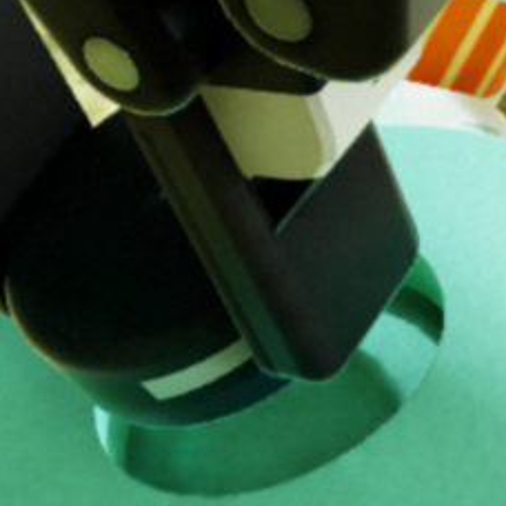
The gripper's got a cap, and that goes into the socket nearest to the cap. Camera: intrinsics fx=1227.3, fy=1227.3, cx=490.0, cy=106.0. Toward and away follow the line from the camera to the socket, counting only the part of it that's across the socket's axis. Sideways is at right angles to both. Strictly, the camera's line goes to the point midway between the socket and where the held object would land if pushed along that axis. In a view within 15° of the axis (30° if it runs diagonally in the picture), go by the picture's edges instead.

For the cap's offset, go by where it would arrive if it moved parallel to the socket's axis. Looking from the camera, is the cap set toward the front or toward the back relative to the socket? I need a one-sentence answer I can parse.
It is set toward the back.

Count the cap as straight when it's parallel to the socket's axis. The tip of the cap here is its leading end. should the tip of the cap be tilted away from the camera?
no

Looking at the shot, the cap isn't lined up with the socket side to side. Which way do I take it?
Right

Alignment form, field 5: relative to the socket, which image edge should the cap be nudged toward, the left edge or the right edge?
Right edge

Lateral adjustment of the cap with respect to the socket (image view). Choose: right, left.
Right

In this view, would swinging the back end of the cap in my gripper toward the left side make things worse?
Yes
